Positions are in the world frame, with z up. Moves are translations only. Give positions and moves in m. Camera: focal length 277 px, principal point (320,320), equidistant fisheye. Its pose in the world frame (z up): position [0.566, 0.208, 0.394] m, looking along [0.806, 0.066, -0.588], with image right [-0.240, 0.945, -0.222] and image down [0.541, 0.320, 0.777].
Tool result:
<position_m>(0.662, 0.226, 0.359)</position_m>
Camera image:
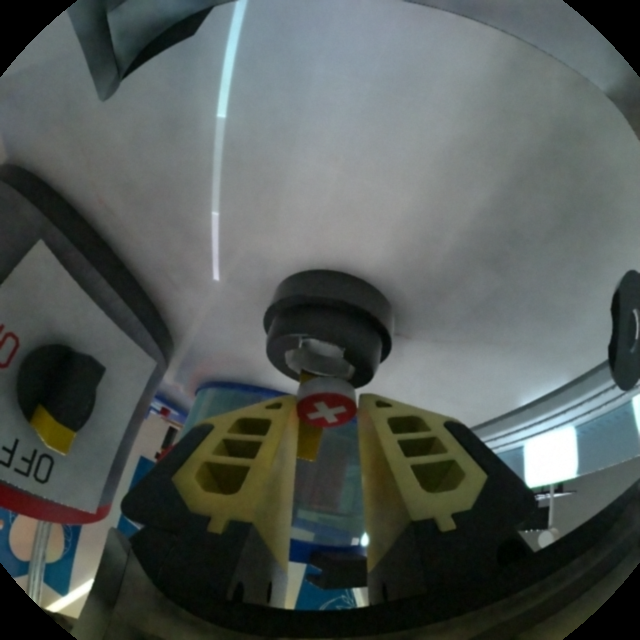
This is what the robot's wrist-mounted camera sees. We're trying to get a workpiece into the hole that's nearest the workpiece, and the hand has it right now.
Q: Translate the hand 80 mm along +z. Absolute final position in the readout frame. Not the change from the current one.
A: (0.662, 0.226, 0.439)
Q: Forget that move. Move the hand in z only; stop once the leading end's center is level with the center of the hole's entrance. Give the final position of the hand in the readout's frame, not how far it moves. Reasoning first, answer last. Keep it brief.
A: Now at (0.662, 0.226, 0.359)
Move by (0.000, 0.000, -0.008)
x: 0.662 + 0.000 = 0.662
y: 0.226 + 0.000 = 0.226
z: 0.359 - 0.008 = 0.351
=> (0.662, 0.226, 0.351)
